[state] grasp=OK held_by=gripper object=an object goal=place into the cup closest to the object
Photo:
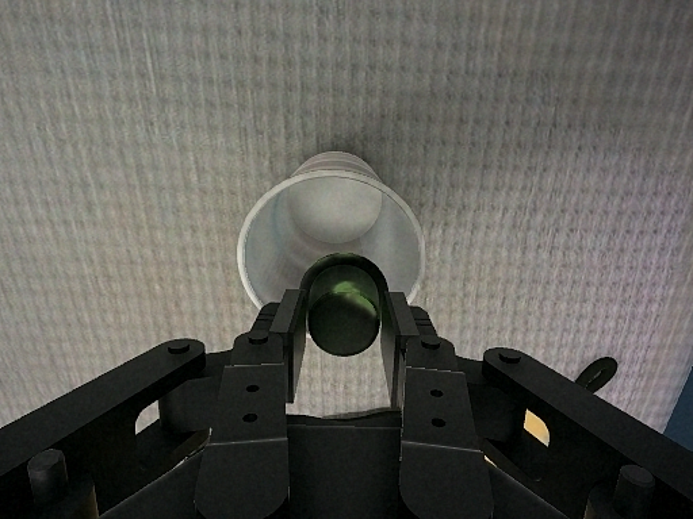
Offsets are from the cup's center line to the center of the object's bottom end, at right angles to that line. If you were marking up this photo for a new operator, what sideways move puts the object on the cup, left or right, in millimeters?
Left, 4.8 mm
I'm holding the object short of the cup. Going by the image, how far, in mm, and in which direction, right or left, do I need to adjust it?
4.8 mm, left
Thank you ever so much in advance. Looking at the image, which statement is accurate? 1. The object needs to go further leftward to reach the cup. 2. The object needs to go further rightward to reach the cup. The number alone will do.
1
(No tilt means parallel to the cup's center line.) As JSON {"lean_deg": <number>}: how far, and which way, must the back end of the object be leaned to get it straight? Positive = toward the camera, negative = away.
{"lean_deg": -9.6}
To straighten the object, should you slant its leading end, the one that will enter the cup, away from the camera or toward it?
toward
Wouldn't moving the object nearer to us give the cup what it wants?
Yes
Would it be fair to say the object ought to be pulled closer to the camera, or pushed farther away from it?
pulled
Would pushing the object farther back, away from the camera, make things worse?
Yes
